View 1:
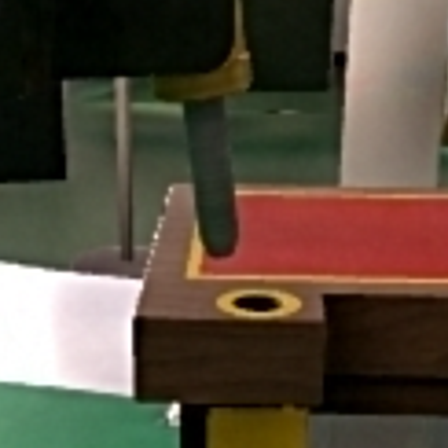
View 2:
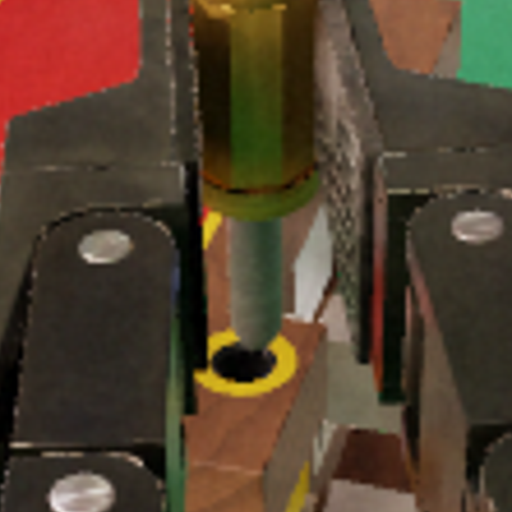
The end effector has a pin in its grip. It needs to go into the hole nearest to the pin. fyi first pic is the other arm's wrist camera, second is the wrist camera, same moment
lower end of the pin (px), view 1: [221, 254]
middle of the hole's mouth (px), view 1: [258, 302]
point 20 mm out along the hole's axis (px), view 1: [262, 172]
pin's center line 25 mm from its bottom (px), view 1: [200, 82]
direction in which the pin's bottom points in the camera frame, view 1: [0.12, 0.86, 0.50]
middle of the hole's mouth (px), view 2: [243, 361]
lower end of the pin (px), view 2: [256, 338]
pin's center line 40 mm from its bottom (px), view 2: [253, 56]
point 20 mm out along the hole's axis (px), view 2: [236, 224]
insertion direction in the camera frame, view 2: [0.04, 0.87, 0.50]
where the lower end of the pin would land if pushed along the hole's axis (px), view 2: [259, 395]
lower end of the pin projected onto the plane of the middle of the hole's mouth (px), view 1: [220, 309]

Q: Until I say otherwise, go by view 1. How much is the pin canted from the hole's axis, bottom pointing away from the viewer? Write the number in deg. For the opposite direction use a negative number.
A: 3

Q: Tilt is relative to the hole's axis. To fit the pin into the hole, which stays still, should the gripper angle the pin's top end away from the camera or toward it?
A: Angle the top end 3 degrees away from the camera.

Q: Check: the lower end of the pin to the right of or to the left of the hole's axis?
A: left

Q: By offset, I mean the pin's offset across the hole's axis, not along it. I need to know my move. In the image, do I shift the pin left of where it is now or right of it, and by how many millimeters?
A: Right of it, 5.8 mm

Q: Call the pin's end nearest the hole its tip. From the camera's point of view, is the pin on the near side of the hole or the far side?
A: The near side.

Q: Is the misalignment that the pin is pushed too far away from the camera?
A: No

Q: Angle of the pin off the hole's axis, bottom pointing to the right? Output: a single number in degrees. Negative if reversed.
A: 7

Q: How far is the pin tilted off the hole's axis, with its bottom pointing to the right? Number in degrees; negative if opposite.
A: 7
